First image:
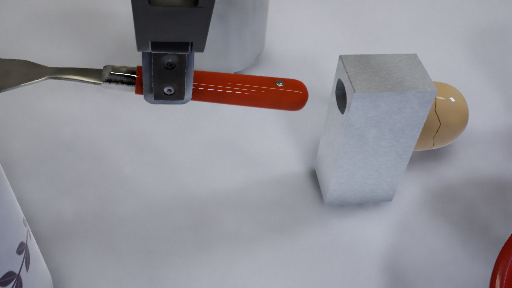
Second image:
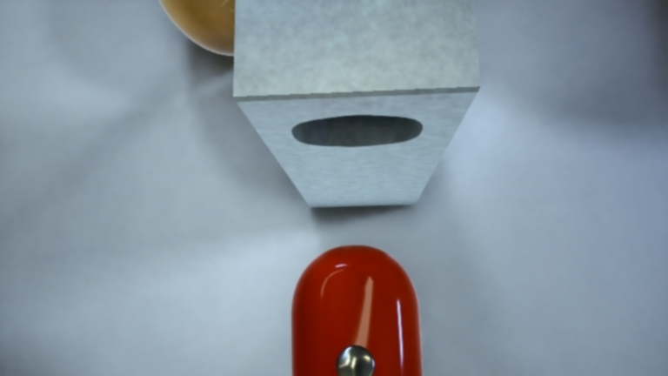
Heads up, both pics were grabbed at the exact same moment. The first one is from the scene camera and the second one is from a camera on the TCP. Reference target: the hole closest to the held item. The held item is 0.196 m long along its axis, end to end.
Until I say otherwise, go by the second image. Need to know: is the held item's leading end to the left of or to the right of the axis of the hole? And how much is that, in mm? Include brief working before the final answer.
Leading end at (352, 246), hole at (356, 132)
Gap along the axis ≈ 17.4 mm
Pushed straight in, it lands at (349, 133)
Its miss has a component of 7.1 px to the left
Scale that way ≈ 6.5 px/mm
Offset = 7.1 / 6.5 = 1.1 mm
So: 1.1 mm left

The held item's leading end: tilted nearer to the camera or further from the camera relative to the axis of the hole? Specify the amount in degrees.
9° further

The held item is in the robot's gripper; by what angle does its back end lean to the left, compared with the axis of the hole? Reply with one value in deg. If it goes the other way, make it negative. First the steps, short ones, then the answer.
Leading end at (352, 246)
10 mm back along its center line: (355, 316)
If it were straight, that would be at (354, 316)
The difference has a component of 0.8 px to the right
At about 7.03 px/mm, that's 0.8 / 7.03 = 0.1 mm
Its back end leans asin(0.1 / 10) = 1° that way, so its leading end points to the left
So: -1

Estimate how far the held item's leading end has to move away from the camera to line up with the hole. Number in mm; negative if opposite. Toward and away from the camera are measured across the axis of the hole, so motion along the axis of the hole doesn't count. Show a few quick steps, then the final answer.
The second image: leading end at (352, 246), hole at (356, 132)
The first image: leading end at (307, 96), hole at (340, 96)
Let g be the gap along the axis, d the offset away from the second image's camera, and s the offset to the right in the second image
s ≈ -1.1 mm
In the second image it looks 16.7 mm out along the axis: 0.95 g + 0.3 d = 16.7
In the first image it looks -0.5 mm across the axis (down is positive): 0.75 d + 0.66 s = -0.5
Solving: g = 17.5 mm, d = 0.3 mm
So: -0.3
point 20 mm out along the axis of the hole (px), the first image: (303, 97)
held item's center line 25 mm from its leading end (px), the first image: (260, 92)
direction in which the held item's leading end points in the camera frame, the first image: [0.97, 0.06, 0.25]
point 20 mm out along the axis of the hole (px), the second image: (360, 264)
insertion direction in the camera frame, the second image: [-0.02, -0.98, 0.20]
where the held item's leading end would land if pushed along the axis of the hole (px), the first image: (340, 95)

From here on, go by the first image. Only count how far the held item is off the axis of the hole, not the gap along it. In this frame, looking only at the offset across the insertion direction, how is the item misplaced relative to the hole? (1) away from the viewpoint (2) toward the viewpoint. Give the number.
1
